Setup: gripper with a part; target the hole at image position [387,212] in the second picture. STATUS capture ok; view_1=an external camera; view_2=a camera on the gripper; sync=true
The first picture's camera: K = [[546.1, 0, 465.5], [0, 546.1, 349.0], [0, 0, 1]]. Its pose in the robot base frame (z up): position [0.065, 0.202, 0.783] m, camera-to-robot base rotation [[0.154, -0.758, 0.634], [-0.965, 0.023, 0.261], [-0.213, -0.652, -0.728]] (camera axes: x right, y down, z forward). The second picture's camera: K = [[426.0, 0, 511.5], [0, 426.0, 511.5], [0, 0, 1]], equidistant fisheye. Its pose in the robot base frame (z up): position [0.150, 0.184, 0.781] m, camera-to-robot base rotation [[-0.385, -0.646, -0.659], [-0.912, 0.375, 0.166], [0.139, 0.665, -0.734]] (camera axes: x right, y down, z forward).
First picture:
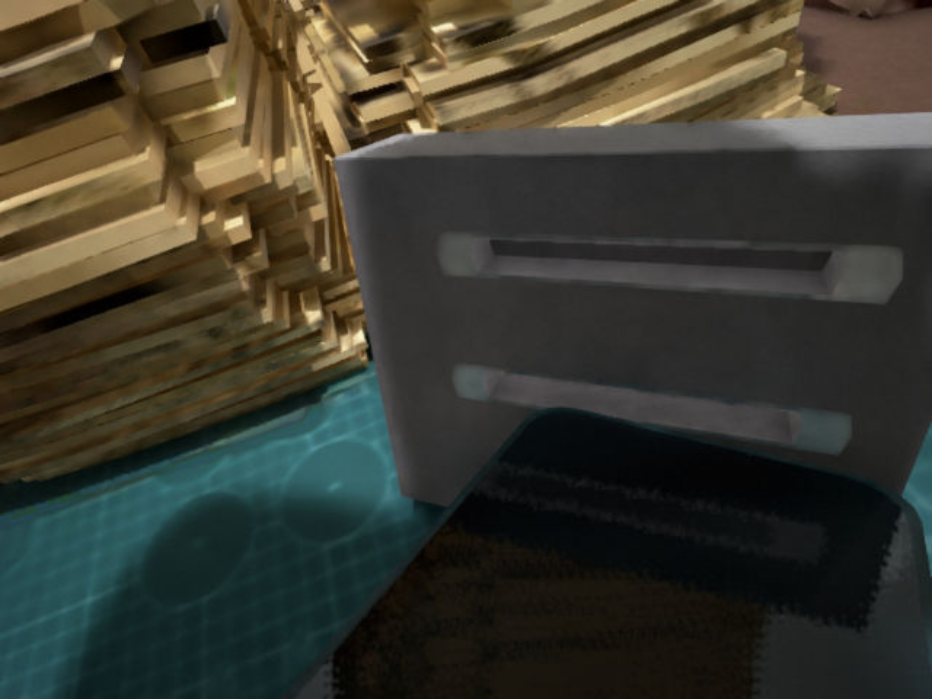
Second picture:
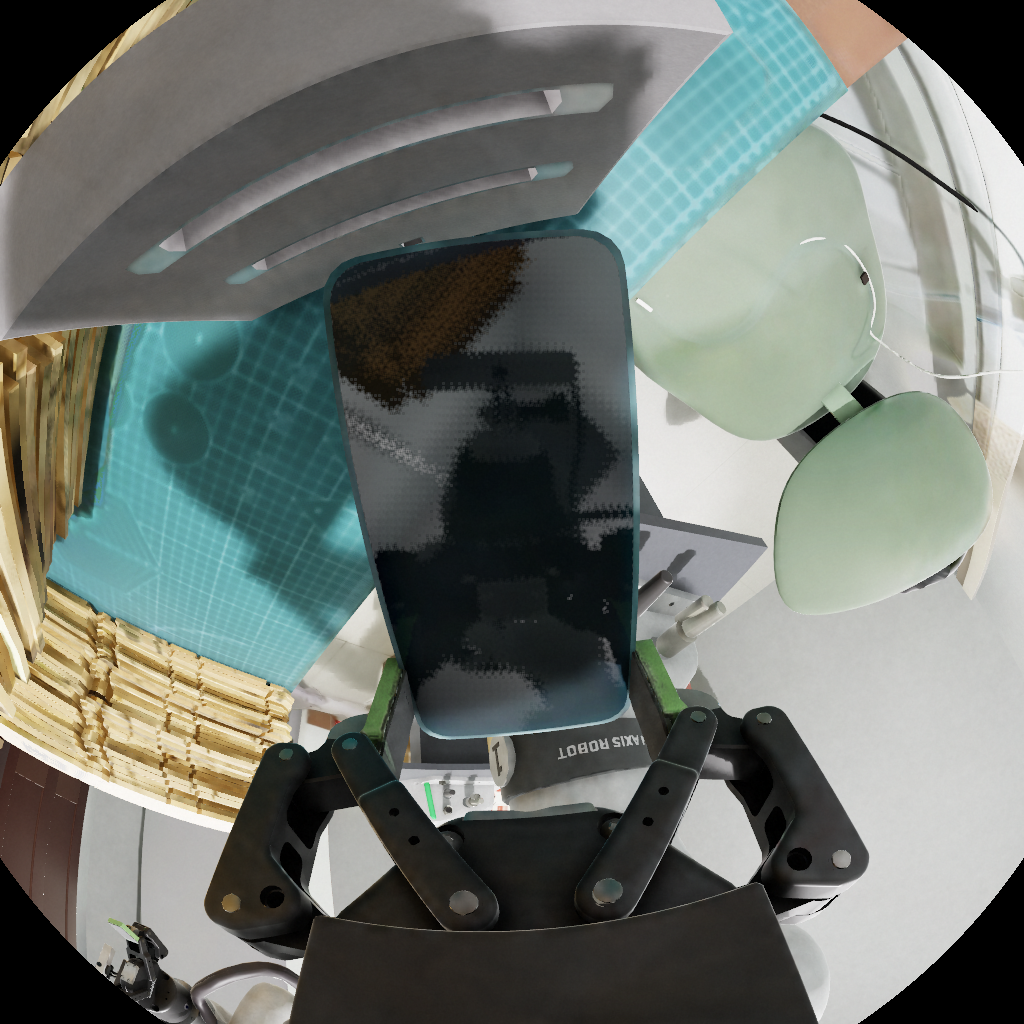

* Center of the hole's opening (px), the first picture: (626, 404)
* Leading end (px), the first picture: (698, 450)
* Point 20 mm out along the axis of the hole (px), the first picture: (614, 450)
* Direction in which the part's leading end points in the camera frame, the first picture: [0.52, -0.40, 0.75]
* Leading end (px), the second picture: (468, 237)
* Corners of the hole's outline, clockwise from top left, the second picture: (247, 267), (540, 166), (535, 179), (264, 271)
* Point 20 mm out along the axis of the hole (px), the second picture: (405, 275)
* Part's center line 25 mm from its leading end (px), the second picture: (477, 325)
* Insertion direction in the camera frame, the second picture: [-0.25, -0.89, -0.39]
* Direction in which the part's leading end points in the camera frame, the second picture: [-0.10, -0.94, -0.33]
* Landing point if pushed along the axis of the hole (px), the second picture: (454, 191)
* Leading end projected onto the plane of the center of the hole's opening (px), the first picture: (700, 414)
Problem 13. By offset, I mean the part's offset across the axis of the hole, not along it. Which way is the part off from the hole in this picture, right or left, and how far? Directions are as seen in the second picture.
Right, 19 mm
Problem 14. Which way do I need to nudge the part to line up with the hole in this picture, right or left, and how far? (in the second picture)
Left, 19 mm
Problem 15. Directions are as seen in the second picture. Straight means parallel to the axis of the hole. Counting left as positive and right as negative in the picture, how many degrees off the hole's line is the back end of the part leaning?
9.2°
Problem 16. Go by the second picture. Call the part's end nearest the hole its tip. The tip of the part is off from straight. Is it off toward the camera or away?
away
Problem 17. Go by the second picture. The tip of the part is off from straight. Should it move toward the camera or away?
toward
